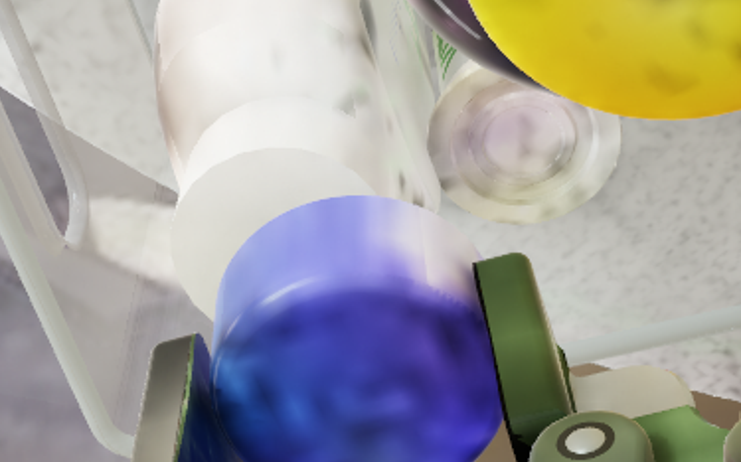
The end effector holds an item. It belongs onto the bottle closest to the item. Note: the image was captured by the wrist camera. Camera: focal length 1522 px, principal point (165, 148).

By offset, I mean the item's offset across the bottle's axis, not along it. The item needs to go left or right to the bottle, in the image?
Left
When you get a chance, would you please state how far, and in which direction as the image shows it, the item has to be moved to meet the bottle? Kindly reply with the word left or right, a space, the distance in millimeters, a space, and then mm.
left 11 mm
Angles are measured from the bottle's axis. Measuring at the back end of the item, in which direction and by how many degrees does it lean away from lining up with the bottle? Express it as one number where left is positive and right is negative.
-2°
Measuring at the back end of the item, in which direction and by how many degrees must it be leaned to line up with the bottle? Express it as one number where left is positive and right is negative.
+2°
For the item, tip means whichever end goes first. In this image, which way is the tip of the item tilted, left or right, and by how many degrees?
Left, 2 degrees
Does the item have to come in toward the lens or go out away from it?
out
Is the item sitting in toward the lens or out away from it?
in
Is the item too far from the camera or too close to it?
Too close to the camera, by 9 mm.
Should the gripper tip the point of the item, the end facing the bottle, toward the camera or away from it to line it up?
Away from it
